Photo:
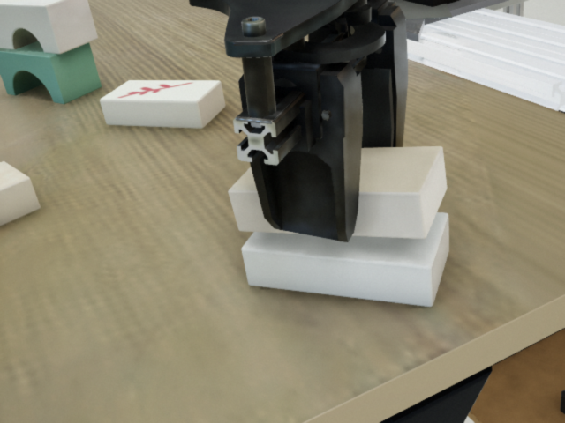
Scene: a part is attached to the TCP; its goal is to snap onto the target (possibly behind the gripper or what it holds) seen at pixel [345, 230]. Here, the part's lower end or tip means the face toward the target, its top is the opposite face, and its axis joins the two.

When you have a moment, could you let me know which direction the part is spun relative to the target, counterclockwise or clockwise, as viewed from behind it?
Clockwise
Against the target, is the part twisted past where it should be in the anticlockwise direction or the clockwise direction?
clockwise
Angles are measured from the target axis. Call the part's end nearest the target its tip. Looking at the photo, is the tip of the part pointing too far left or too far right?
It's pointing too far right.
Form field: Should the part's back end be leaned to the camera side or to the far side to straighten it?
The back end should be leaned 1.8° to the camera side.
